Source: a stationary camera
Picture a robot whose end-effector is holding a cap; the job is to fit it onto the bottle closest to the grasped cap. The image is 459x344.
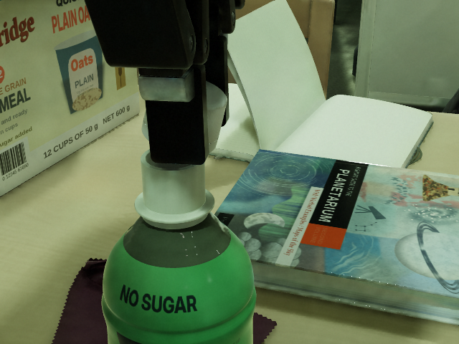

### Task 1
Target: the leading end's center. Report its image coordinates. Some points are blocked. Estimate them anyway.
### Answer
(179, 136)
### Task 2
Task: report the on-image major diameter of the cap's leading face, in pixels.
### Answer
77
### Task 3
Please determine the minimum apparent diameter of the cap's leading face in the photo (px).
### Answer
35
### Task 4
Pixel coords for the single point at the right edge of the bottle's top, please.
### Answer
(204, 155)
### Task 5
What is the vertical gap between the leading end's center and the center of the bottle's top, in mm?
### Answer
5.1
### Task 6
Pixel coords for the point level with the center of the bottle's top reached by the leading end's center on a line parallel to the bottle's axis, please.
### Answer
(179, 147)
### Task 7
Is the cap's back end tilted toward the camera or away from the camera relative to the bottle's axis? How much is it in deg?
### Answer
4.9 degrees toward
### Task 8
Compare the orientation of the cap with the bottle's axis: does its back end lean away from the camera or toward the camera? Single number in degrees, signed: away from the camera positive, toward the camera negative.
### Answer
-4.9
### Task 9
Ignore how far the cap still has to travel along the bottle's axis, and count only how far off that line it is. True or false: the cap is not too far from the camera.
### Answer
False
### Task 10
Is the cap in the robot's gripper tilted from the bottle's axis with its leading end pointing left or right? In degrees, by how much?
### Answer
14.5 degrees left
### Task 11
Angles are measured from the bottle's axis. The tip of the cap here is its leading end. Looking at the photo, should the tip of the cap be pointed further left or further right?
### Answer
It should be pointed further right.
